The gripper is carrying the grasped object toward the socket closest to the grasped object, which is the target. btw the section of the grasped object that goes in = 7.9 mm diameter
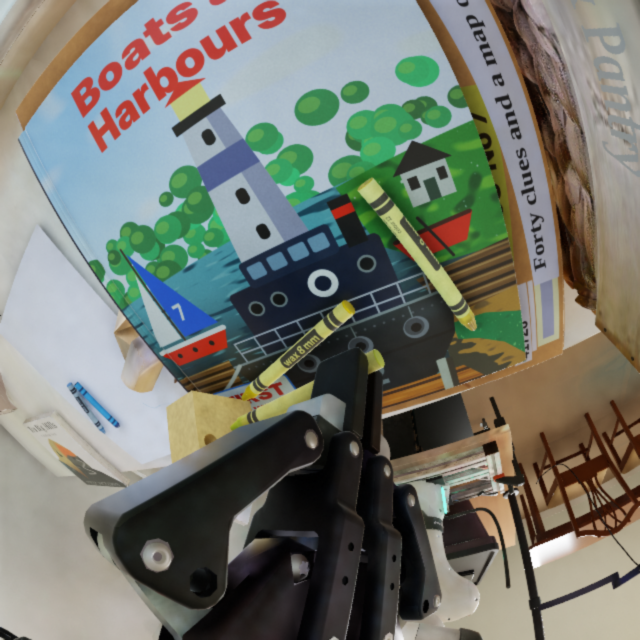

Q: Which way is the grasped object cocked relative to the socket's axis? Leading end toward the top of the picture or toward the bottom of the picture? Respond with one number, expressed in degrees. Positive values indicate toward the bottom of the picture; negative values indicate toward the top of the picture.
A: -1
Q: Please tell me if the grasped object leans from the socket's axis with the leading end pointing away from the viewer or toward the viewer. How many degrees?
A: 1° away
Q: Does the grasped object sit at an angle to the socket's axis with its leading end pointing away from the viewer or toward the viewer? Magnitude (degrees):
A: 1° away
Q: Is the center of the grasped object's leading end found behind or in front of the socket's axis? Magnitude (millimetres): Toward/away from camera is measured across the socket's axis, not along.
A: 12 mm behind
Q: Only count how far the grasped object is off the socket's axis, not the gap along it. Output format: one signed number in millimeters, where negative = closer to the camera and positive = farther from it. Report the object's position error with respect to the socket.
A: 12
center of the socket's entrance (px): (210, 441)
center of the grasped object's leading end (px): (231, 428)
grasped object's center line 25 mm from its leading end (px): (262, 414)
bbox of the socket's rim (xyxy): [204, 433, 217, 449]
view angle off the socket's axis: 40°
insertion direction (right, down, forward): [-0.78, 0.48, 0.39]
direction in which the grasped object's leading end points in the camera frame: [-0.78, 0.48, 0.41]
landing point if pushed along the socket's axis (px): (223, 432)
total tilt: 1°
